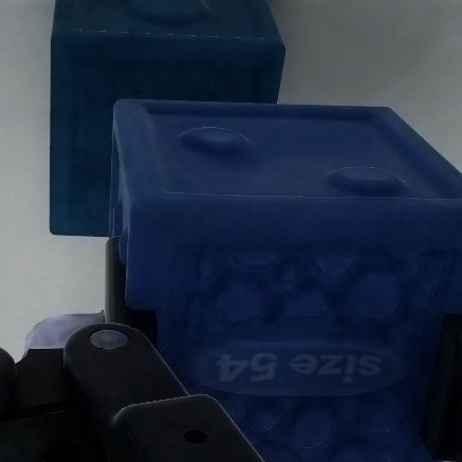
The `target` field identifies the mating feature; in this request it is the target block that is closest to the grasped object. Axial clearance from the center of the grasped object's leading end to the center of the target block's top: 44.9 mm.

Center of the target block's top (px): [160, 149]
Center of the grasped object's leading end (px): [239, 229]
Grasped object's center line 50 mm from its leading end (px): [288, 359]
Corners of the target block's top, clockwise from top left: [50, 36], [288, 45], [255, 245], [49, 239]
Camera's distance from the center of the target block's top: 23.4 cm
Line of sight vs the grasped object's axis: 26 deg
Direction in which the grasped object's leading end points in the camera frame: [-0.03, -0.47, 0.88]
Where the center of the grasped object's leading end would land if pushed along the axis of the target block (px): [216, 128]
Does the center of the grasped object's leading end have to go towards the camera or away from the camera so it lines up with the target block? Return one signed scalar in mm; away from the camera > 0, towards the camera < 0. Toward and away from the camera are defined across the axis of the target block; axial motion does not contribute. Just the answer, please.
2.5
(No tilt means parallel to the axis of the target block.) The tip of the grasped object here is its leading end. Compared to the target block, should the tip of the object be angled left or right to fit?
Right.
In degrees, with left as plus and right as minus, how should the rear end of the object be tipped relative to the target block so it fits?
+3°
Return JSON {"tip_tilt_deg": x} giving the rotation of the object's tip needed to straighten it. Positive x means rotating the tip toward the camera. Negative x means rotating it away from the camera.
{"tip_tilt_deg": 9}
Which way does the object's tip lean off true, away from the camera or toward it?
Away
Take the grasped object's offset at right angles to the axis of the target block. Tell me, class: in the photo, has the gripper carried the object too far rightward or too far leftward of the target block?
It has carried it too far rightward.
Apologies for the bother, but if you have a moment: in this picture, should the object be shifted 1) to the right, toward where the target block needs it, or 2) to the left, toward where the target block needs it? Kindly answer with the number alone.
2
